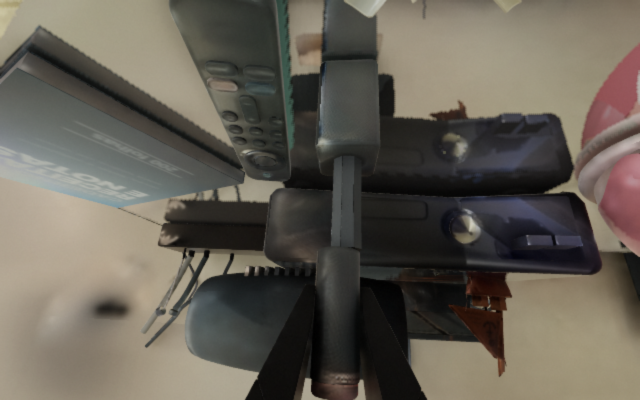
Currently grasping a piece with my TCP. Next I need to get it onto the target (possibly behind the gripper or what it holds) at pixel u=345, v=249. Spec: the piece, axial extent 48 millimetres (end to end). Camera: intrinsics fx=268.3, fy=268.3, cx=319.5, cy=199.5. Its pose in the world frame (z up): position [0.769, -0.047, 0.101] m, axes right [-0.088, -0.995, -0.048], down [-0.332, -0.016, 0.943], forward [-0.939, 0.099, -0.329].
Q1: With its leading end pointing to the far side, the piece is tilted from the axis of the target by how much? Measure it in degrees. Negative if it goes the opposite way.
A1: 9

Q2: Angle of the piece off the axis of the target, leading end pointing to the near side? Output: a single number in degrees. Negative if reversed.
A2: -9

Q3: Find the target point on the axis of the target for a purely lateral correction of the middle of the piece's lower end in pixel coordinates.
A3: (345, 253)

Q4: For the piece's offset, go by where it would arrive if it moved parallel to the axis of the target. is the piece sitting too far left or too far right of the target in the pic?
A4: too far left

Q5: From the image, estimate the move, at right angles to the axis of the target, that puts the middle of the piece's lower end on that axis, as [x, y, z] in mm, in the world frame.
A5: [-0.7, -3.0, 0.0]

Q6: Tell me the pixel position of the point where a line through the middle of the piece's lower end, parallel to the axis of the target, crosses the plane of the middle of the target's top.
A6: (338, 248)

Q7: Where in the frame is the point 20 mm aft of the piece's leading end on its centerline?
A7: (336, 305)

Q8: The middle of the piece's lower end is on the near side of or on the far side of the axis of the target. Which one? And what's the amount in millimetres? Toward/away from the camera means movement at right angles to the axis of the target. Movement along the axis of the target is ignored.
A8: Unclear from this view: probably between 9.0 mm to the near side and 2.0 mm to the far side. A closer look or another angle would help.

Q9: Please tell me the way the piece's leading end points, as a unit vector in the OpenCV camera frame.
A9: [0.06, -0.88, 0.47]

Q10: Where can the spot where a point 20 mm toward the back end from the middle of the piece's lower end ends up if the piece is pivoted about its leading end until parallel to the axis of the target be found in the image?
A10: (337, 306)

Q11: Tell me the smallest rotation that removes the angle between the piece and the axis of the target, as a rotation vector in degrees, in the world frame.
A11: [0, -9, 0]
